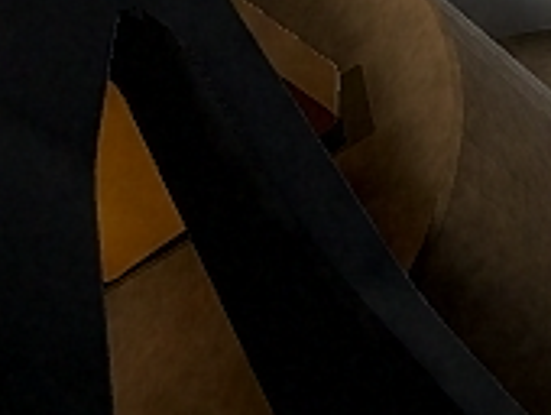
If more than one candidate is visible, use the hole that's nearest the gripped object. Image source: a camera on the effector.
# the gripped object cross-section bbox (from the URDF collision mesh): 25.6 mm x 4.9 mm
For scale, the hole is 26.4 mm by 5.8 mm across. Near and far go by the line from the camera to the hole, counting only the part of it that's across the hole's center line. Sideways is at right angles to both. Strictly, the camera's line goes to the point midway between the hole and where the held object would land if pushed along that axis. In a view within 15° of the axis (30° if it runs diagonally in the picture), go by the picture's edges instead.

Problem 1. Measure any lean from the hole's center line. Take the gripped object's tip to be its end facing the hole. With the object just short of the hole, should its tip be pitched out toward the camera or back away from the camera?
Back away from the camera
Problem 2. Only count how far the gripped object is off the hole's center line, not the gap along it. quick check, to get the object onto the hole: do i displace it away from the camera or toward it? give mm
away from the camera, 4.3 mm
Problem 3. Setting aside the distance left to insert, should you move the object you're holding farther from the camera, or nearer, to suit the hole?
Farther
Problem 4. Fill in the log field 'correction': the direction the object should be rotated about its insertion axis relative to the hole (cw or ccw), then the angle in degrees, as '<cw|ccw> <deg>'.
ccw 4
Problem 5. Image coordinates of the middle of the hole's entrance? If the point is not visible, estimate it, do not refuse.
(201, 197)
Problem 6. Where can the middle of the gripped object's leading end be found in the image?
(222, 181)
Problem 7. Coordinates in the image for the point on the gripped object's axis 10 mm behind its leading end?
(120, 113)
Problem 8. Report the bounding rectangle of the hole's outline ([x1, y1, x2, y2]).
[67, 85, 345, 308]
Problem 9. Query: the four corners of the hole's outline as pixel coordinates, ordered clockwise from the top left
(67, 248), (334, 85), (345, 143), (72, 308)
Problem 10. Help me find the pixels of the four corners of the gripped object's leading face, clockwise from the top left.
(110, 238), (345, 71), (344, 120), (104, 287)
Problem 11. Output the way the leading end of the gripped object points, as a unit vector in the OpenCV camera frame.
[0.67, 0.53, 0.51]
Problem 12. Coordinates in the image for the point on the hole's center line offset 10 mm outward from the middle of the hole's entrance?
(115, 139)
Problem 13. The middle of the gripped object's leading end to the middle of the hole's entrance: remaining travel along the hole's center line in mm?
2.9 mm
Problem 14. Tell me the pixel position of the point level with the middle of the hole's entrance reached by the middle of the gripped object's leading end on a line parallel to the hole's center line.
(246, 198)
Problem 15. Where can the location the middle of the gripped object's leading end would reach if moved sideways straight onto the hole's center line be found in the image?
(177, 181)
